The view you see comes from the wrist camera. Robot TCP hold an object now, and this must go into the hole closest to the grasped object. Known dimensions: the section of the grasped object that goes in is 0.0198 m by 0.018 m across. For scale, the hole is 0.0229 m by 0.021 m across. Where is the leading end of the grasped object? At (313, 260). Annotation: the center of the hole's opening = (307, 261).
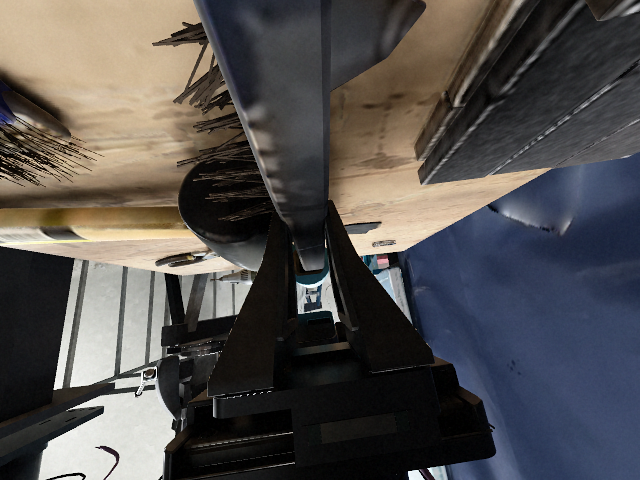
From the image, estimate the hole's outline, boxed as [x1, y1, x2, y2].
[294, 249, 320, 273]

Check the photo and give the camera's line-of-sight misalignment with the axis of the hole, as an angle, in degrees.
9.5

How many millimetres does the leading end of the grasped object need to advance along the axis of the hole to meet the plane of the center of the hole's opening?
Can't tell exactly when looking along the axis: probably 0 to 23 mm. A look from the side would settle it.

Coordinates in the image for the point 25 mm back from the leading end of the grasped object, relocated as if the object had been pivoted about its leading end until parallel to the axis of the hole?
(312, 256)

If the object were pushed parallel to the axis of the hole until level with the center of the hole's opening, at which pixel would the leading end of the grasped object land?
(313, 261)

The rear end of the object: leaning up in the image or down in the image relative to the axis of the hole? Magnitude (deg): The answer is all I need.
6.0° up

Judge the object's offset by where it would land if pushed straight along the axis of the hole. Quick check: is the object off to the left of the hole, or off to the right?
It's off to the right.

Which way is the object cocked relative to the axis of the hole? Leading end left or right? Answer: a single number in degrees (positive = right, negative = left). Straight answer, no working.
0.9
